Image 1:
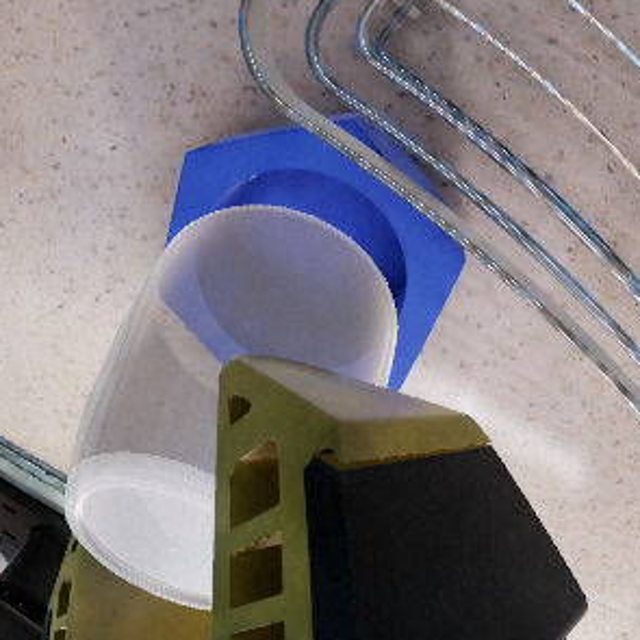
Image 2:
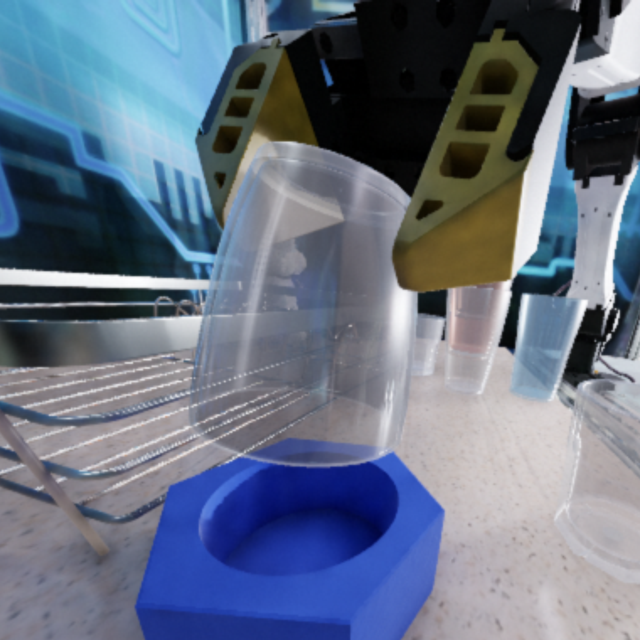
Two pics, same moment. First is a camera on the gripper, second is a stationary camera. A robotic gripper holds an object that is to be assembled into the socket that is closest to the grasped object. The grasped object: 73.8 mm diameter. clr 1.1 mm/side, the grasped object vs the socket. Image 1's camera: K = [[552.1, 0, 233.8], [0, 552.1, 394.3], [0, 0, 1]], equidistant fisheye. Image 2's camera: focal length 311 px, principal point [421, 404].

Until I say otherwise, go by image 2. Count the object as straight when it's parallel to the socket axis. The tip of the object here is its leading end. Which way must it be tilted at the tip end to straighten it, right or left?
right
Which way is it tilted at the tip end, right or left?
left
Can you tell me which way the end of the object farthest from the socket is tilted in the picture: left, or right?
Right
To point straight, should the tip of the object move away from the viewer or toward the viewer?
away
